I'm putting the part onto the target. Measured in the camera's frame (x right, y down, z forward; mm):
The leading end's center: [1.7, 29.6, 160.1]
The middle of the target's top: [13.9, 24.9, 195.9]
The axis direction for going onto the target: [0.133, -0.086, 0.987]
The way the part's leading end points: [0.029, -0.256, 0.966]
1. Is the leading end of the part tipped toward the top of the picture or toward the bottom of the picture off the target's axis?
Up
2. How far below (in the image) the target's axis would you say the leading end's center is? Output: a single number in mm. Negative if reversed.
1.5
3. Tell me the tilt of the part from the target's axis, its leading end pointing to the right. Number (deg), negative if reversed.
-5.9
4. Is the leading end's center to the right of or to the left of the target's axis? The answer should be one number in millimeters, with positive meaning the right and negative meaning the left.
-7.3
